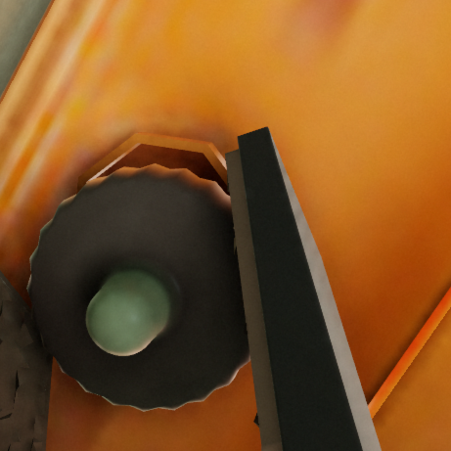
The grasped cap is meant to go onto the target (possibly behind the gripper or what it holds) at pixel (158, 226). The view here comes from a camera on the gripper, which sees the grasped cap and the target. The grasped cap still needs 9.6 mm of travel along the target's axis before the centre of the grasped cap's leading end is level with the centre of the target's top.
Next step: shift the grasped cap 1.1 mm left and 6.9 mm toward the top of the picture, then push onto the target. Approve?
Not yet. Swing the grasped cap's tail end 3 degrees right, pivoting on its leading end. Then make that move, and guide it straight on.
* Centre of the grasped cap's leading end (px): [156, 281]
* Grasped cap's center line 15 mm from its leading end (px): [133, 307]
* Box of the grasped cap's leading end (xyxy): [43, 162, 275, 393]
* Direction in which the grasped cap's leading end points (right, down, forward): [0.21, -0.19, 0.96]
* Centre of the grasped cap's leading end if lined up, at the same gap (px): [148, 236]
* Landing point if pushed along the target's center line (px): [165, 268]
